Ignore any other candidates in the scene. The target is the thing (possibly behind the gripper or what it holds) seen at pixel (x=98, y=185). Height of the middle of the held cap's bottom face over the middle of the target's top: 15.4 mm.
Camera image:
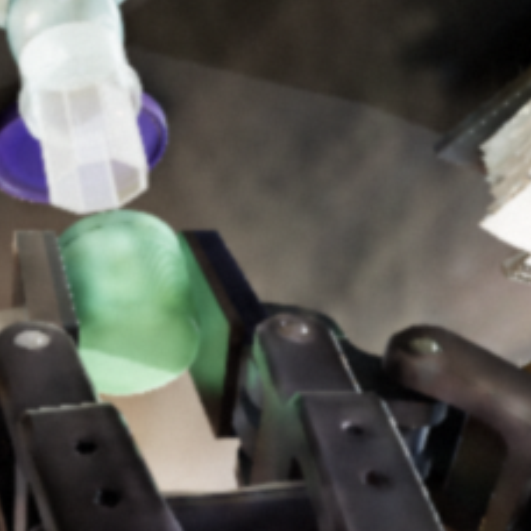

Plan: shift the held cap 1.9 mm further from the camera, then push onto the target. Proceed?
No. That move goes the wrong way. Tilt the held cap's rear end 18° further from the camera, pivoting on its leading end. Shift the held cap 1.9 mm nearer to the camera. Then slide it straight on.
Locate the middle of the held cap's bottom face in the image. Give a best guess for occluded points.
[113, 259]
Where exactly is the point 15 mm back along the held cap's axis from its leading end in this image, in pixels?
[125, 319]
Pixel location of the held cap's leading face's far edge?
[122, 303]
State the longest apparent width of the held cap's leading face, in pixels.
133
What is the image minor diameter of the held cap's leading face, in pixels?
94
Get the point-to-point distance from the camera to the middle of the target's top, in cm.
17.8 cm
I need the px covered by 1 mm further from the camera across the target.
2.8
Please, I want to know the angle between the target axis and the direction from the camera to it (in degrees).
58
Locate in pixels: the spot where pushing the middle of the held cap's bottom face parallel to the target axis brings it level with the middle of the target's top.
[99, 190]
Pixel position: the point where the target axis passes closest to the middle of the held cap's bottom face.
[113, 255]
